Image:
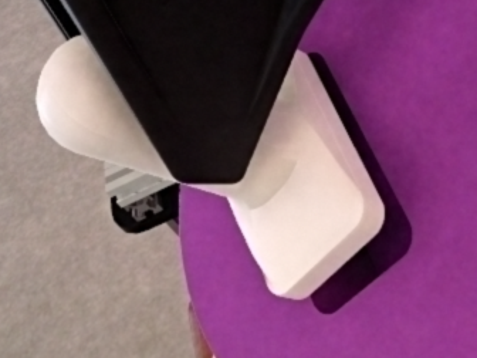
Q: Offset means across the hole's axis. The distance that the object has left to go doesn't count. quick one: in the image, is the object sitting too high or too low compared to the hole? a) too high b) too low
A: a
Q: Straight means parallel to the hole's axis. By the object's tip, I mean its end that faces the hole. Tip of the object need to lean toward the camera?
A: No
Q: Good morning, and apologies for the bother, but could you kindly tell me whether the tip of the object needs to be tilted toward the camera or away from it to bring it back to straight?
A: Away
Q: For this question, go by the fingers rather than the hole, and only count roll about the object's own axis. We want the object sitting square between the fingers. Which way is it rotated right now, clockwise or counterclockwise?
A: Right now it's rotated clockwise, by 22°.
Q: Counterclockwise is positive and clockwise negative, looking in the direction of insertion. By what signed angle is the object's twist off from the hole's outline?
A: +4°
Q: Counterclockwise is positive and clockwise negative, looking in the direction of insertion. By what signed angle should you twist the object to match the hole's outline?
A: -4°
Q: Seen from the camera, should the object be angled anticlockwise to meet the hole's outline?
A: No
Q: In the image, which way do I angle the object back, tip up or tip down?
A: Tip up
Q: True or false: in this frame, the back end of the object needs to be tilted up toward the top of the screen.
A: False
